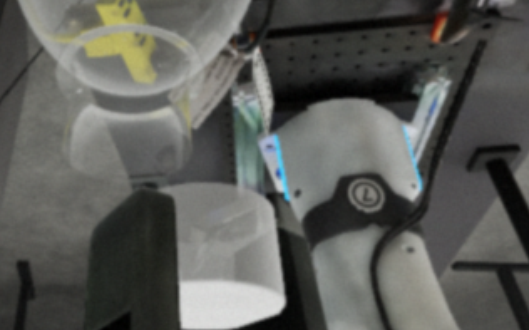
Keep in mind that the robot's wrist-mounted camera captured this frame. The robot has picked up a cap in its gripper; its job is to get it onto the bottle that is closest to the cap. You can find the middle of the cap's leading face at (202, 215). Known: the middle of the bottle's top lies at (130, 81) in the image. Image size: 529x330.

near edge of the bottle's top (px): (125, 31)
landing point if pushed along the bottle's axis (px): (196, 117)
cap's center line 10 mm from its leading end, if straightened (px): (205, 265)
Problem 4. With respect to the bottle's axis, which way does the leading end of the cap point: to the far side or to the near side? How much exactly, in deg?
0°
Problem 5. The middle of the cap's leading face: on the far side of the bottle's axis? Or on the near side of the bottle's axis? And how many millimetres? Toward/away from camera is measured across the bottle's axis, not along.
far side, 15 mm
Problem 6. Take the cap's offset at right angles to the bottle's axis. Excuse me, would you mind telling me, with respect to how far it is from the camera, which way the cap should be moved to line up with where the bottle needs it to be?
Nearer the camera
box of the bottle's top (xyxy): [55, 32, 204, 122]
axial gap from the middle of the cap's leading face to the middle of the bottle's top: 24 mm
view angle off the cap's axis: 66°
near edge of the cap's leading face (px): (206, 182)
